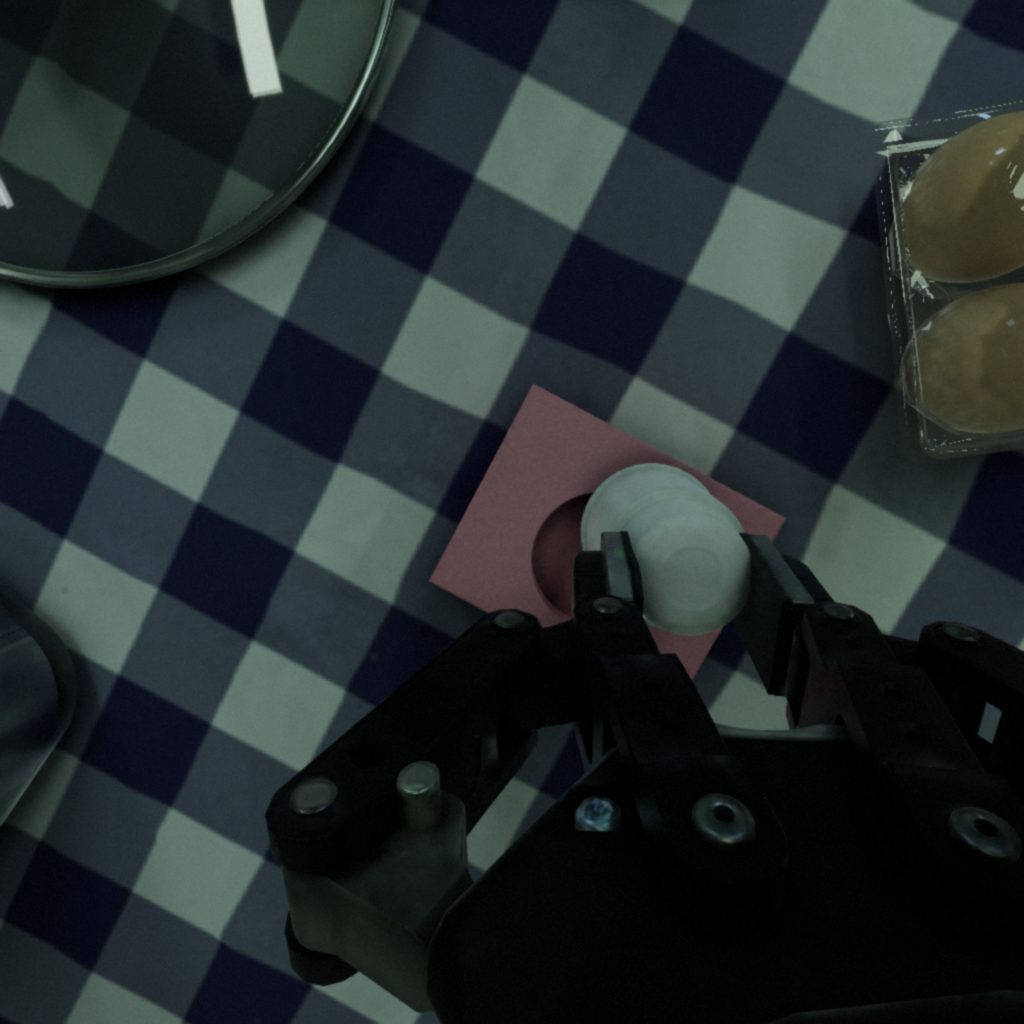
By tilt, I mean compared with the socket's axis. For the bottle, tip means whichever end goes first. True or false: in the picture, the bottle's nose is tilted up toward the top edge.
True
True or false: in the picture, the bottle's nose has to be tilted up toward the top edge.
False
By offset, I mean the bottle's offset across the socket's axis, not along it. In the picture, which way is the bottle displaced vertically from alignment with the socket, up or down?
Up
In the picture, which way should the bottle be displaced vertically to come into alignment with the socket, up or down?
Down
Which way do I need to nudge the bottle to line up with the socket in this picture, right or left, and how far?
Left, 15.5 mm
